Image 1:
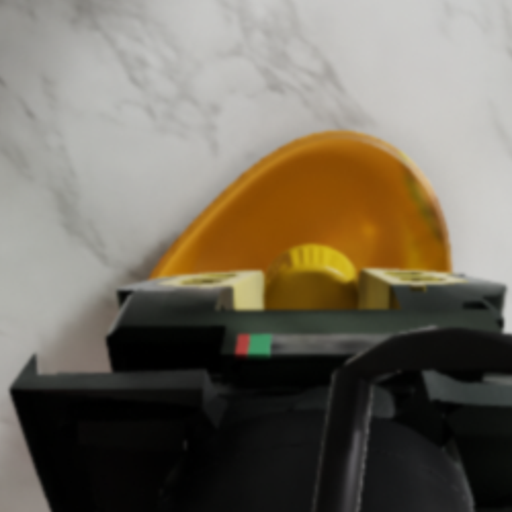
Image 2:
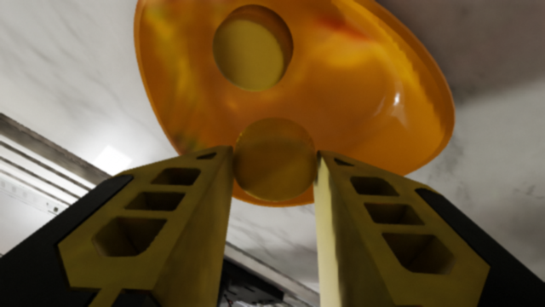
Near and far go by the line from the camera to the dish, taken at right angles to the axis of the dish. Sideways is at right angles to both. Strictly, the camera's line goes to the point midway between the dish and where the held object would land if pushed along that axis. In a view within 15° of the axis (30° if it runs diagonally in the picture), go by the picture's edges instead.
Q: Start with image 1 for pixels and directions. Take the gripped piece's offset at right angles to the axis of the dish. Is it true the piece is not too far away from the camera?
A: Yes

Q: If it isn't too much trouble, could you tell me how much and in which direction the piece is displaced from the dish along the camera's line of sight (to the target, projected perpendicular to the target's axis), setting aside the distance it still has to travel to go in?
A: 8.0 mm toward the camera

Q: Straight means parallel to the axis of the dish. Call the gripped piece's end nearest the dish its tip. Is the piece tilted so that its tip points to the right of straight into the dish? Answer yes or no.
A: yes

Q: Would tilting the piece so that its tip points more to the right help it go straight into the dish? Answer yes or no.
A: no

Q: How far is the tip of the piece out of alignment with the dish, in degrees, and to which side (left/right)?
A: 14 degrees, right

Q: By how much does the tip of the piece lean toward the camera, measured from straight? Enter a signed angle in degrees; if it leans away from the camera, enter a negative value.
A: 6°
